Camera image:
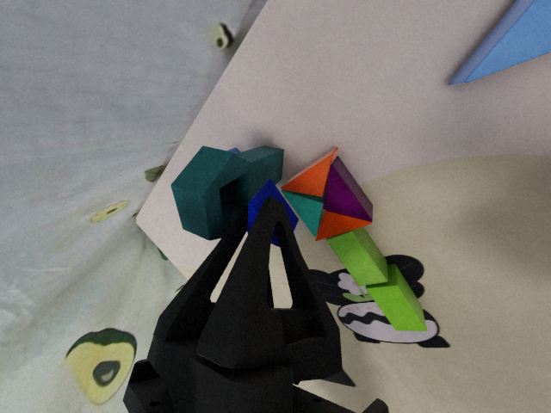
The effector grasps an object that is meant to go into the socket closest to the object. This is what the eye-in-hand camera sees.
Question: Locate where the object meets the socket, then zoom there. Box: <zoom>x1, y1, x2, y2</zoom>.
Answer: <zoom>210, 160, 330, 280</zoom>
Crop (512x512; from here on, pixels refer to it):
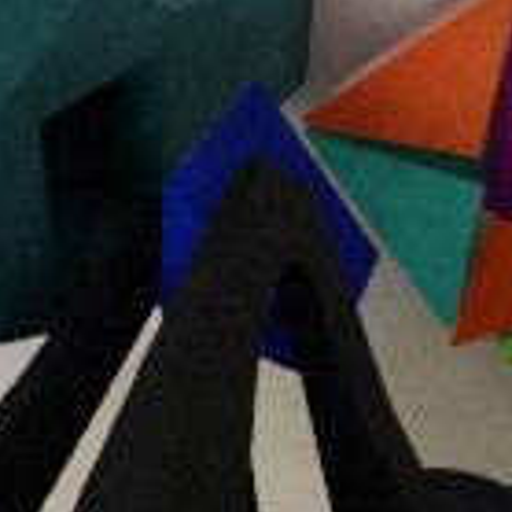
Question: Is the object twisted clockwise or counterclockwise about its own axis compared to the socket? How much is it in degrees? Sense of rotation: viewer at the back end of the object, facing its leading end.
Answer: counterclockwise, 8°
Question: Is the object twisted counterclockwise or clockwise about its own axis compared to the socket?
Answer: counterclockwise
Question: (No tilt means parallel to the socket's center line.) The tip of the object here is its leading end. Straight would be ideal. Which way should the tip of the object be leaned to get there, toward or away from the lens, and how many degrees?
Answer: Away from the lens, 8°
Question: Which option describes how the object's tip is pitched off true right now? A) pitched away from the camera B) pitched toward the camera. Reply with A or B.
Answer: B
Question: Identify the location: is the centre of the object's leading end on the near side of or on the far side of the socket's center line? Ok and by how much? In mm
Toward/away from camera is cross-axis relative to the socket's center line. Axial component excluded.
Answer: far side, 2.3 mm
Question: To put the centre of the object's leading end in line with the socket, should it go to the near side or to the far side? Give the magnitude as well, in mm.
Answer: near side, 2.3 mm
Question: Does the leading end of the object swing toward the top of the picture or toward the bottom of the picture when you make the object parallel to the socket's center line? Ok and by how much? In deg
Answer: down, 4°
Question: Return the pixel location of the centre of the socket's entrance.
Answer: (111, 167)
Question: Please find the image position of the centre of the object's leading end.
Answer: (205, 195)
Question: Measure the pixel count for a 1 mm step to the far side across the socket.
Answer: 3.4
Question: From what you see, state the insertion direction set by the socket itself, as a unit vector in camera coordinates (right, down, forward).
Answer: [-0.90, -0.28, 0.33]
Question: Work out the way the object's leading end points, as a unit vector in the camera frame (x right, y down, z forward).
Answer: [-0.91, -0.35, 0.21]
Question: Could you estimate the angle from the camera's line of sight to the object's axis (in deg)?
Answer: 73°
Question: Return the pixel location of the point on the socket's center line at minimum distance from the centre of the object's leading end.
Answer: (198, 195)
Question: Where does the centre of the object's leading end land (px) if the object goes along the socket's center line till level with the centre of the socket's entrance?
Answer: (119, 167)
